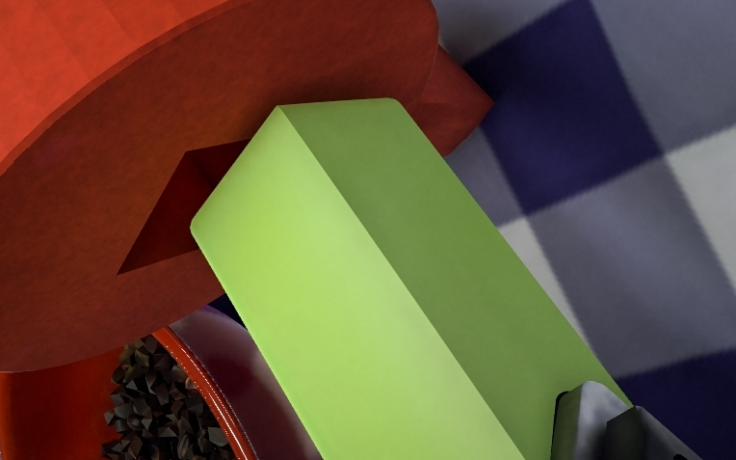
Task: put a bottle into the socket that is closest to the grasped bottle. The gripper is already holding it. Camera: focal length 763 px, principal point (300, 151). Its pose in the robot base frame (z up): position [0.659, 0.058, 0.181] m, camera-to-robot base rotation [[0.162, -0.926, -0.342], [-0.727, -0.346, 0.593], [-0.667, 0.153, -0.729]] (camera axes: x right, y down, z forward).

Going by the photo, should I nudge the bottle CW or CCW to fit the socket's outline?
Nudge it 3° CCW.
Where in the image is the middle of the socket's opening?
(219, 199)
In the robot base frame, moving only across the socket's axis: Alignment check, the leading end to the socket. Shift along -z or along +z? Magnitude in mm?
+z, 10 mm
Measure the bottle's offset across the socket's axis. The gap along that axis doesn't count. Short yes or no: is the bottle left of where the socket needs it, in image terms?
No
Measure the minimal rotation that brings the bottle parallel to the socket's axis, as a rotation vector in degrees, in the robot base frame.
[2, -1, 3]
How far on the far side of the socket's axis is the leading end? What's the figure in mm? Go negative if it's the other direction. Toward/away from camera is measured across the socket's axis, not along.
0
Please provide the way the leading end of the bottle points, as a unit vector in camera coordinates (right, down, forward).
[-0.52, -0.76, 0.38]
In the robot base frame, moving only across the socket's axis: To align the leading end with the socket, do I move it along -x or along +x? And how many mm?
-x, 10 mm
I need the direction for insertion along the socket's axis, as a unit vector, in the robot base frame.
[0.45, 0.89, 0.00]
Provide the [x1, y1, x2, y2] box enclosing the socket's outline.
[114, 124, 321, 276]
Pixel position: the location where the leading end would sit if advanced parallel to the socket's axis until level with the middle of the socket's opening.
(285, 148)
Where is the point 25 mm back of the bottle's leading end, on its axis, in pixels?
(365, 267)
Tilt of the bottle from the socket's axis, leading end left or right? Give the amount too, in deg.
right, 4°
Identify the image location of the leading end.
(288, 153)
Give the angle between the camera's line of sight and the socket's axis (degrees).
67°
